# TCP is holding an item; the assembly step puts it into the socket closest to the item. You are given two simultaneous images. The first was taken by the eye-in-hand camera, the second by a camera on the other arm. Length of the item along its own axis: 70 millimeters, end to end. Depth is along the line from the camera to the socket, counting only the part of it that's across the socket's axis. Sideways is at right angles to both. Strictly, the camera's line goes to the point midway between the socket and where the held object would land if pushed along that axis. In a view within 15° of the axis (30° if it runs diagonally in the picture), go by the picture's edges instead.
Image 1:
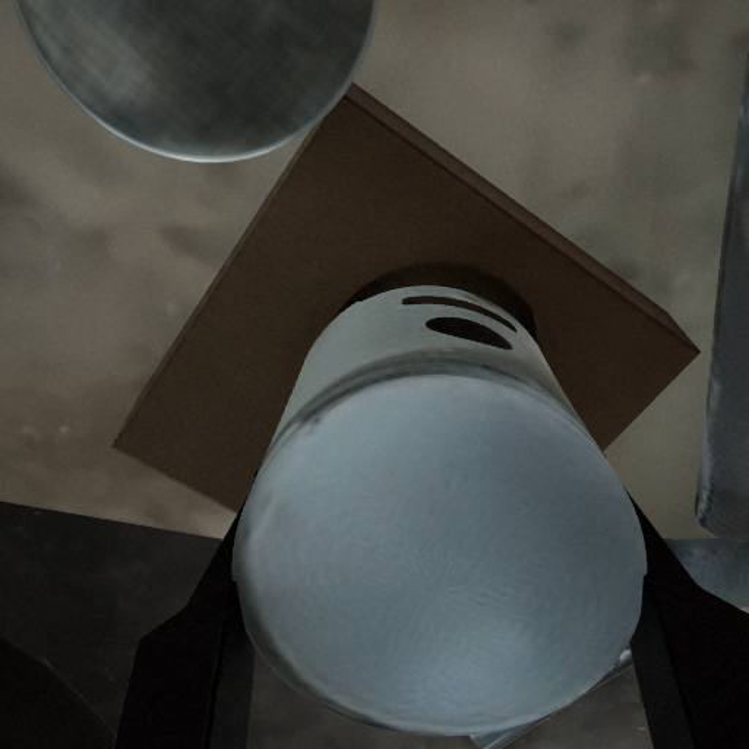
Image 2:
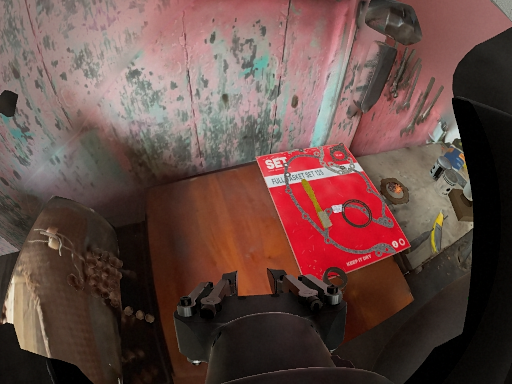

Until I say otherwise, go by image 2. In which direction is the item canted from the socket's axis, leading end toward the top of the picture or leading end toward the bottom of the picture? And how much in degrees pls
down, 9 degrees

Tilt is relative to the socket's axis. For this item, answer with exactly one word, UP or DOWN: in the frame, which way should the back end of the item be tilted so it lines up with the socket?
DOWN

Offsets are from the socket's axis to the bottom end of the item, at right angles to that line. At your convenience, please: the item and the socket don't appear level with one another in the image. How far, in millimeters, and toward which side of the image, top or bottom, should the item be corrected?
Toward the bottom, 3.3 mm

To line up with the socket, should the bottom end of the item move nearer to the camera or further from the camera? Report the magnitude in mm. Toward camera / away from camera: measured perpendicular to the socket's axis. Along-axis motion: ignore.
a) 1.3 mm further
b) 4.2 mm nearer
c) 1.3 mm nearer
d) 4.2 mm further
d

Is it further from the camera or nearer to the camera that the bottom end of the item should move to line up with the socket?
further
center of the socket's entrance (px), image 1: (430, 372)
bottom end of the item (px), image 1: (420, 409)
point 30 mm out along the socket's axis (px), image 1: (440, 436)
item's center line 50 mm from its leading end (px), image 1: (430, 523)
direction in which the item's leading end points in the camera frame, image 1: [0.02, -0.32, 0.95]
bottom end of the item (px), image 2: (469, 194)
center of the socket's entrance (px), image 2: (466, 199)
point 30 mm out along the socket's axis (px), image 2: (471, 194)
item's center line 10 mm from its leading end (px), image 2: (471, 192)
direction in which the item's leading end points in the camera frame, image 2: [0.09, 0.70, 0.71]
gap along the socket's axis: 24.7 mm
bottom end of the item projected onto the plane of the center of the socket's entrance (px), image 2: (465, 199)
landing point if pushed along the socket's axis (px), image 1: (415, 359)

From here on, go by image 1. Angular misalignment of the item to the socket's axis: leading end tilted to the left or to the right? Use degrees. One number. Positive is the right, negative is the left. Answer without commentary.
0
